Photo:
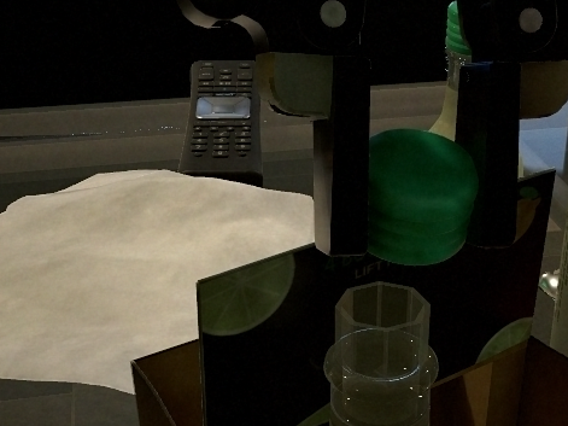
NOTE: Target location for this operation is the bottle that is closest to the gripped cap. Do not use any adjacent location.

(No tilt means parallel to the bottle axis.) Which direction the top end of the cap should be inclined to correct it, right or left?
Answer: It should be inclined to the left.
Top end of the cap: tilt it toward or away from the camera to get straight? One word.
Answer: away
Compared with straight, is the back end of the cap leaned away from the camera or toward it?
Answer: Toward the camera
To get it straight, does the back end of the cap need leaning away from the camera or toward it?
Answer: Away from the camera
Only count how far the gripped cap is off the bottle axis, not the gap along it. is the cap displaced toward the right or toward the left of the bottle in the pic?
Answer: toward the right
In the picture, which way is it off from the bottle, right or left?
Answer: right
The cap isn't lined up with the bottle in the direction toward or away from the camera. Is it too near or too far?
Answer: Too far
